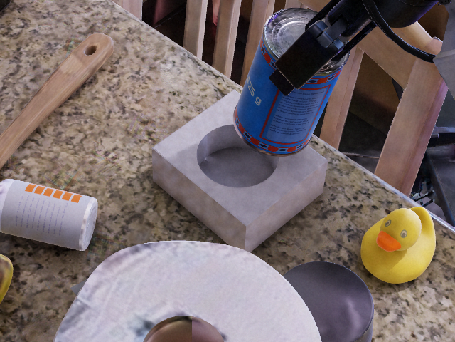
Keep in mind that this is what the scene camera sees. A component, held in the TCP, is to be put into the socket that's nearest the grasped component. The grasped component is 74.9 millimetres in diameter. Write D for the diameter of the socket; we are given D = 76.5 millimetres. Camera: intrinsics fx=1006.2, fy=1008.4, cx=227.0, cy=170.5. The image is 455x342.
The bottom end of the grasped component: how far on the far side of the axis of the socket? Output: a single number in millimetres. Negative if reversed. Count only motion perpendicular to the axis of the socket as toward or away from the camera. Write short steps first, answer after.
Lower end at (272, 124), socket at (237, 155)
Gap along the axis ≈ 30.3 mm
Pushed straight in, it lands at (270, 145)
Its miss has a component of 12.2 px to the far side
Scale that way ≈ 0.82 px/mm
Offset = 12.2 / 0.82 = 14.9 mm
Answer: 14.9
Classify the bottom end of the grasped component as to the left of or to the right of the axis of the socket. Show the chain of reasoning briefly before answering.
Lower end at (272, 124), socket at (237, 155)
Gap along the axis ≈ 30.3 mm
Pushed straight in, it lands at (270, 145)
Its miss has a component of 31.9 px right
Scale that way ≈ 1.07 px/mm
Offset = 31.9 / 1.07 = 29.8 mm
Answer: Right
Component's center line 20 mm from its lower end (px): (278, 110)
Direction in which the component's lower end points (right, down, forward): [-0.22, 0.59, 0.78]
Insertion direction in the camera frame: [-0.03, 0.62, 0.78]
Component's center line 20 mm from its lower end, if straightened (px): (274, 109)
